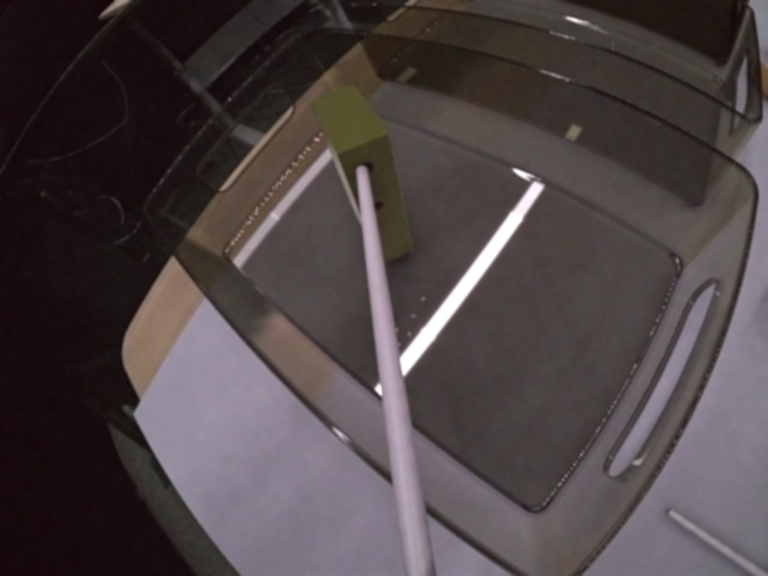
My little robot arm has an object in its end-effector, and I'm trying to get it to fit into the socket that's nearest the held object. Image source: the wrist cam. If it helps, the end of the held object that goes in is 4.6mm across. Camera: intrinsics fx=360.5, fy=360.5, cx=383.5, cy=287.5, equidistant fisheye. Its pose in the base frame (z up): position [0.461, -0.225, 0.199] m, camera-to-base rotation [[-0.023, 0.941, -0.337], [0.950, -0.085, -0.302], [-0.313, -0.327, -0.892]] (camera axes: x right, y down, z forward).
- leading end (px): [361, 168]
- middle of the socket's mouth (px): [365, 169]
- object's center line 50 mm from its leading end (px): [377, 281]
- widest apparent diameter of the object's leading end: 12 px
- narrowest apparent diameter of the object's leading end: 9 px
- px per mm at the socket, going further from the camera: 1.8
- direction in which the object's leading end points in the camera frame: [-0.13, -0.83, 0.55]
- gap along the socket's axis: 1.5 mm
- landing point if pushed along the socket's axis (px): [360, 166]

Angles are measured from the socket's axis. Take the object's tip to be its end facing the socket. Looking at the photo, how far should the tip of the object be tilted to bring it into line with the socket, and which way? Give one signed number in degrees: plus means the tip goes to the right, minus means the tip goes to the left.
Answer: -12°

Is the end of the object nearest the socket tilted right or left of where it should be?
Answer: right

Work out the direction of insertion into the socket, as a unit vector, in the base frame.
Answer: [-0.91, -0.42, 0.00]

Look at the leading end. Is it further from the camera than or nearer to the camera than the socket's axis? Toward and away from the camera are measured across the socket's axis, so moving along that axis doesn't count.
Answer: nearer

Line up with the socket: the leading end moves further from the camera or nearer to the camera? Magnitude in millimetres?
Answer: further, 2.7 mm

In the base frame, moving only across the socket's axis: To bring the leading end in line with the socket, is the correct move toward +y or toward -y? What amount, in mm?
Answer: +y, 1.1 mm

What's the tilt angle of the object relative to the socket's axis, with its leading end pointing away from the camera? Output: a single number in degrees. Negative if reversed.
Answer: 10

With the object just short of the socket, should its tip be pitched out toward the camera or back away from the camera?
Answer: Out toward the camera

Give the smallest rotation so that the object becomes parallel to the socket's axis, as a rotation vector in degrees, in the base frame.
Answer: [-4, 9, 12]

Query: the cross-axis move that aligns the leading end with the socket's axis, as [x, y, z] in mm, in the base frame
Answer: [-0.5, 1.1, -2.8]
